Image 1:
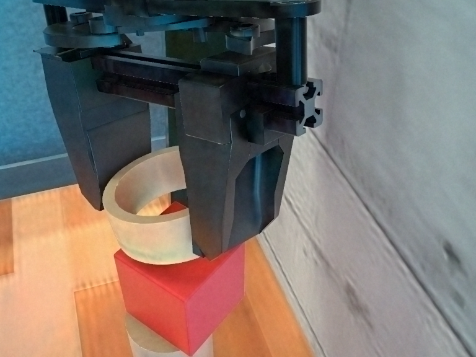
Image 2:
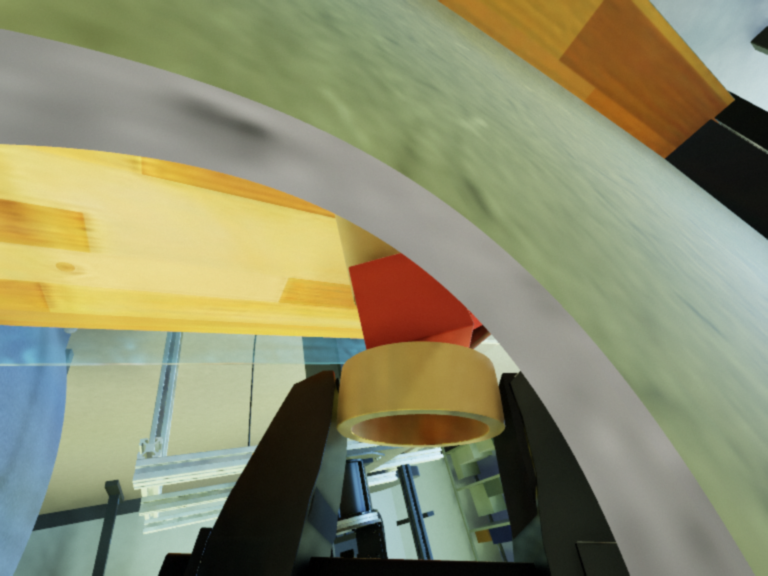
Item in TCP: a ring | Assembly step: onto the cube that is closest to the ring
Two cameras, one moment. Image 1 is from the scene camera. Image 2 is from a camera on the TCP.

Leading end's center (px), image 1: (181, 219)
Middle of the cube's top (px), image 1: (179, 246)
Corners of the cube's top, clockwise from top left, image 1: (111, 254), (175, 199), (246, 238), (185, 302)
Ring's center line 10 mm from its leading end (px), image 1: (173, 193)
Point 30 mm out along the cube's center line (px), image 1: (171, 174)
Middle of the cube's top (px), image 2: (423, 360)
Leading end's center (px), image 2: (416, 374)
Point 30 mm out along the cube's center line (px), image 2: (459, 472)
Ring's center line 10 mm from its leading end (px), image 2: (418, 412)
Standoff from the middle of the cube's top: 5.5 mm
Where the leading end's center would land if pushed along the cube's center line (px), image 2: (411, 356)
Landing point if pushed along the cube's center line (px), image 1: (182, 231)

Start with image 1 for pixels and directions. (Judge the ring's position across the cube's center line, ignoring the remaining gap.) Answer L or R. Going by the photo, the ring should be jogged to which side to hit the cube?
L

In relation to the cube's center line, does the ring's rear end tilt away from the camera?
Yes

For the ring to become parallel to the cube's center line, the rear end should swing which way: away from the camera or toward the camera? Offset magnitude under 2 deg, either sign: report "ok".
Toward

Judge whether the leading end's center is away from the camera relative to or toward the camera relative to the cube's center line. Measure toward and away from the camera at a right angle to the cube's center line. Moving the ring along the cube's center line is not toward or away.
Away

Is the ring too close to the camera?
No.

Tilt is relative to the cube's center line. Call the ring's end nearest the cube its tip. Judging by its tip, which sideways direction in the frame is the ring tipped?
Right

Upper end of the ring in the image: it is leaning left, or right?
left

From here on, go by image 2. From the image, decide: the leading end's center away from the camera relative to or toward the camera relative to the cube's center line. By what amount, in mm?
Toward, 5.6 mm

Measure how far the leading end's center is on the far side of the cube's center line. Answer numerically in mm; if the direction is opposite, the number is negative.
-5.6

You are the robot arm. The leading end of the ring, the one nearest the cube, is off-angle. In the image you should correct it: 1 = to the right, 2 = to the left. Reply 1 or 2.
2

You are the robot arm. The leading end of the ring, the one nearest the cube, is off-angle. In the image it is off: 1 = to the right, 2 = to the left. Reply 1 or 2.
1
